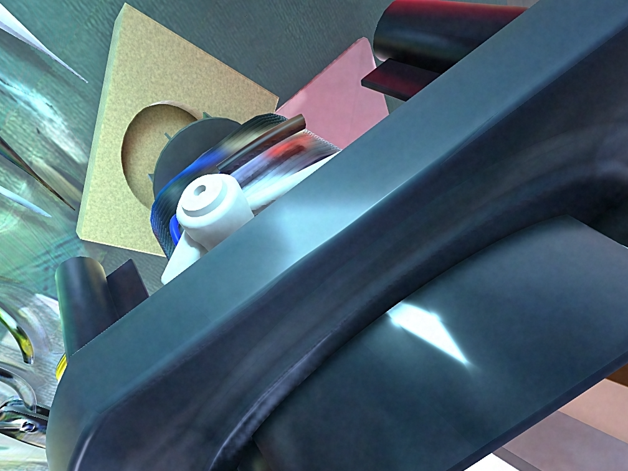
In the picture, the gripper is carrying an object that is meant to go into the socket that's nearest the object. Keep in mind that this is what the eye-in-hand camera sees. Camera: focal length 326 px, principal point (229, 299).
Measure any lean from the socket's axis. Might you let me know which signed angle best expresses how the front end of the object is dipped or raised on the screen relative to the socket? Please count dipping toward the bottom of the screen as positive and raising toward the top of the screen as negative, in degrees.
-22°
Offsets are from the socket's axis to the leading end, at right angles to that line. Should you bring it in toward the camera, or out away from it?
In toward the camera
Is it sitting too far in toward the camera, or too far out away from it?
Too far out away from it
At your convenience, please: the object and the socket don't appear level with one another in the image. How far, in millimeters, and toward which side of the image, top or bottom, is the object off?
Toward the bottom, 6.5 mm
